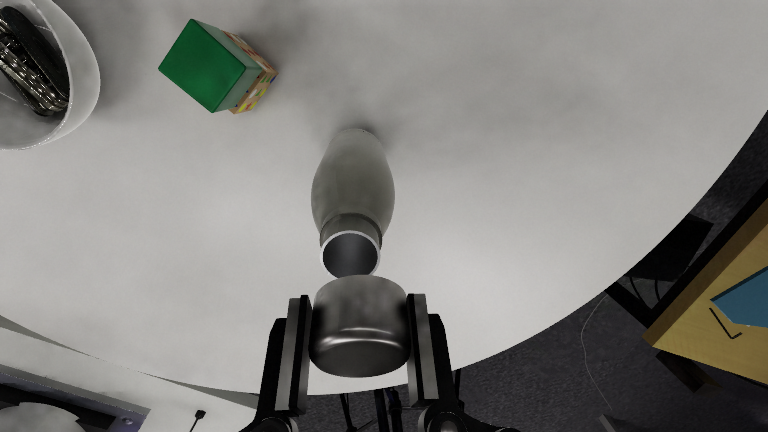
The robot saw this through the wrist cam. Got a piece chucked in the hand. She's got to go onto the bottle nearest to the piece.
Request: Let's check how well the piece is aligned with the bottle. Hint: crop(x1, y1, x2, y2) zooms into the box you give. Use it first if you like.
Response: crop(260, 210, 480, 430)
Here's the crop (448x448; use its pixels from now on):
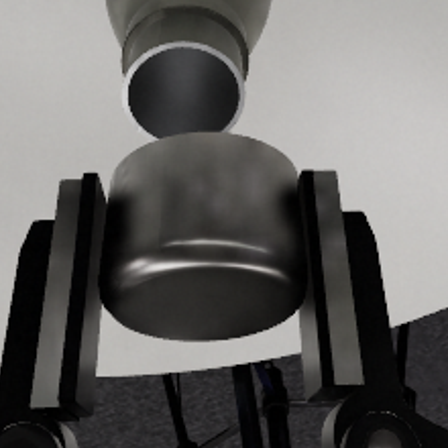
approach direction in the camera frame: [-0.07, -0.40, 0.92]

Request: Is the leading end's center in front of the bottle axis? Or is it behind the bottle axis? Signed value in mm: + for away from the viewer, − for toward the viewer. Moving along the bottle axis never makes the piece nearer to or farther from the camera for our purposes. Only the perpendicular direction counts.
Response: 0
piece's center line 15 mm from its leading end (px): (205, 249)
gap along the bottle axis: 35 mm
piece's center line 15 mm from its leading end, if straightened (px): (205, 231)
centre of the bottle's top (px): (183, 97)
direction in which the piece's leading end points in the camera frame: [-0.05, -0.69, 0.72]

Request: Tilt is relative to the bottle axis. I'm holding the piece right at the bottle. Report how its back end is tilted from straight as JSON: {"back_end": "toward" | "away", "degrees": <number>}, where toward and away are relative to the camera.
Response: {"back_end": "away", "degrees": 20}
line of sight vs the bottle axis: 31°

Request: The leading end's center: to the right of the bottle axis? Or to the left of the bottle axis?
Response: right

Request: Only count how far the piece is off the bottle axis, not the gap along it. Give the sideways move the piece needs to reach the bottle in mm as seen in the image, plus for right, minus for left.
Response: -6 mm
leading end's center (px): (205, 181)
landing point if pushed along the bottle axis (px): (205, 96)
